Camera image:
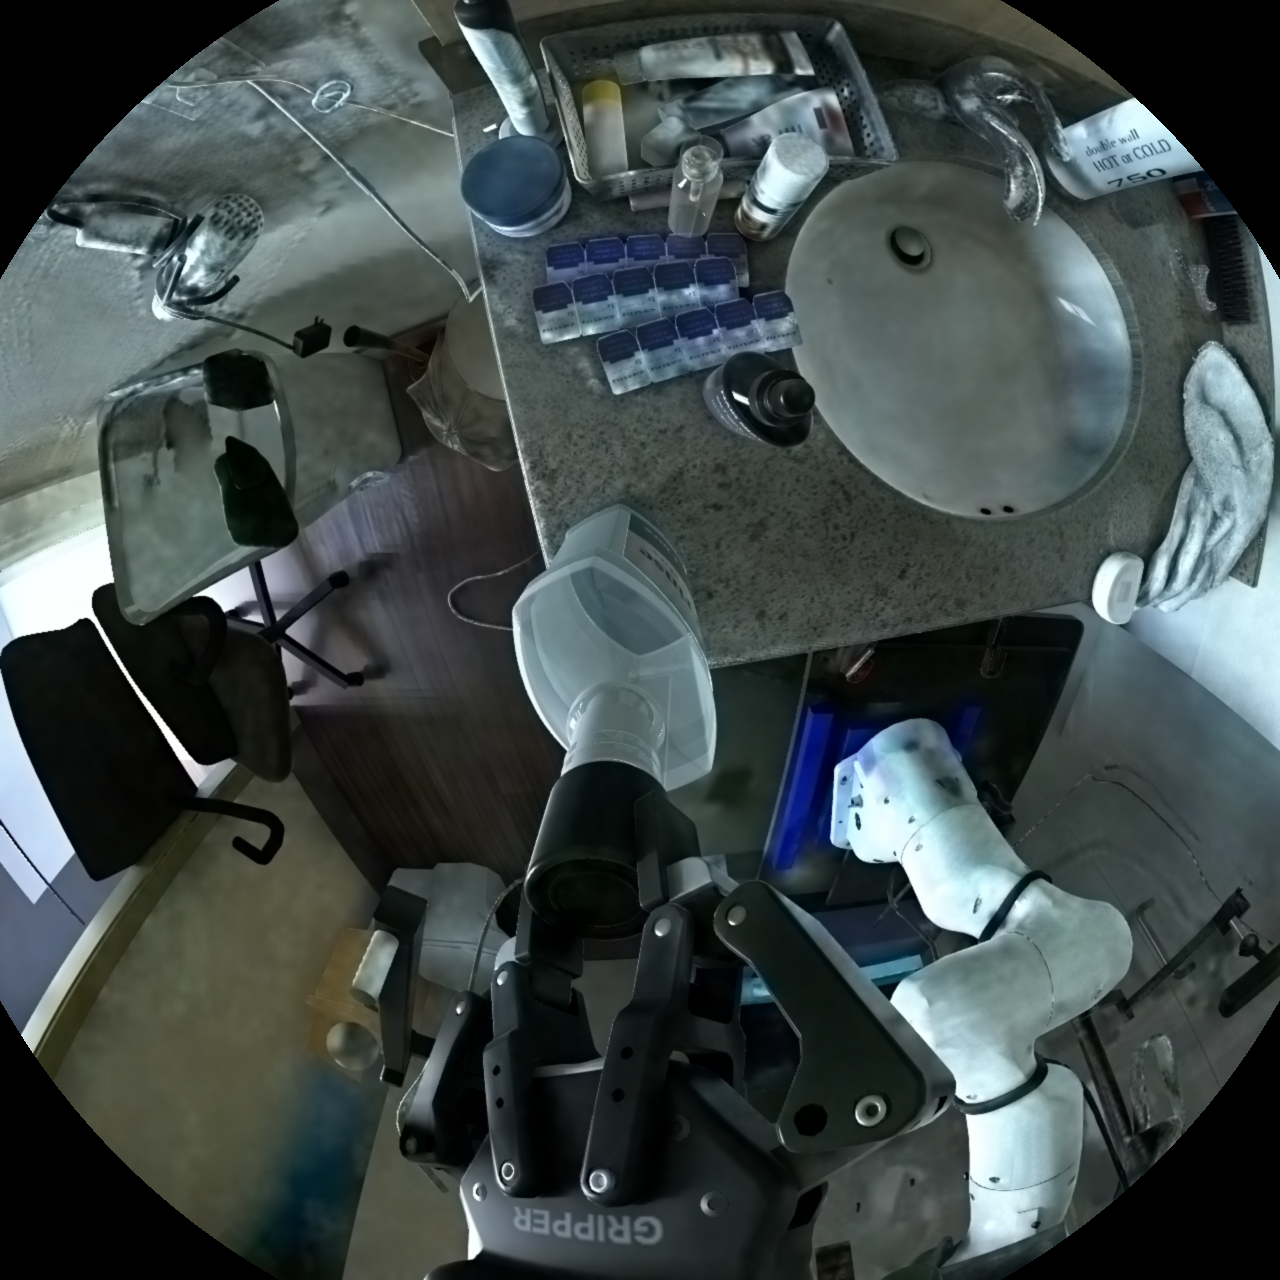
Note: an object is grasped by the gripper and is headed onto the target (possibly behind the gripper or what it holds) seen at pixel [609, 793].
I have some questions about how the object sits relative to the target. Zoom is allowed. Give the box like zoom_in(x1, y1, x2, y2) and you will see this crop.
zoom_in(530, 720, 760, 950)
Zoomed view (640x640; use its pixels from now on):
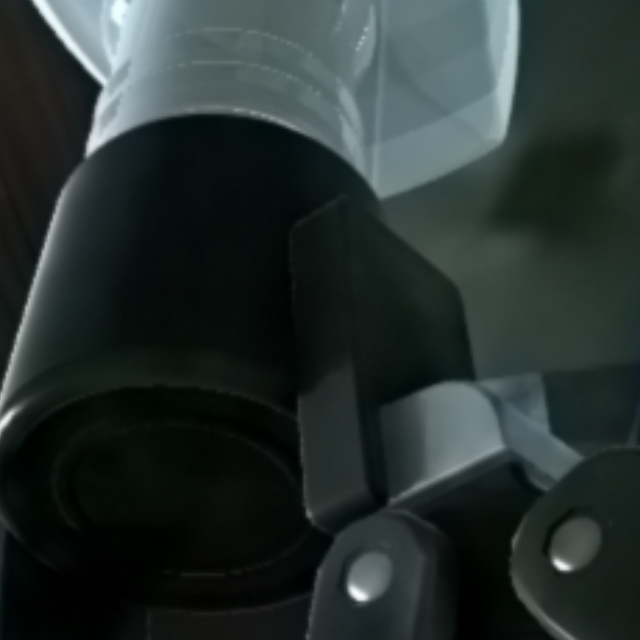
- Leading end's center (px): (222, 248)
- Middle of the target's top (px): (222, 205)
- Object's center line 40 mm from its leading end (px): (185, 502)
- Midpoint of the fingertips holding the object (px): (220, 337)
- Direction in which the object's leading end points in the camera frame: [0.04, -0.37, 0.93]
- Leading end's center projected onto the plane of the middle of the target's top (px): (227, 197)
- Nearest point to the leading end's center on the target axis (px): (217, 256)
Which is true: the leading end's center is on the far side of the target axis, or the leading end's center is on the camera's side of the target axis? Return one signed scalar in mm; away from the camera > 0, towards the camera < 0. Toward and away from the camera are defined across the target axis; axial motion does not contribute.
-1.6
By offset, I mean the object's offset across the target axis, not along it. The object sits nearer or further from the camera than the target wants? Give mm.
Nearer, 1.6 mm.
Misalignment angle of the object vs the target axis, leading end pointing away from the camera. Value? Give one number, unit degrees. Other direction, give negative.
4
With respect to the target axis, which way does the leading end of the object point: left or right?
Right
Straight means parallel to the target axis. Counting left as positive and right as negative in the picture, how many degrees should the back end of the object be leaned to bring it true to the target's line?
-2°
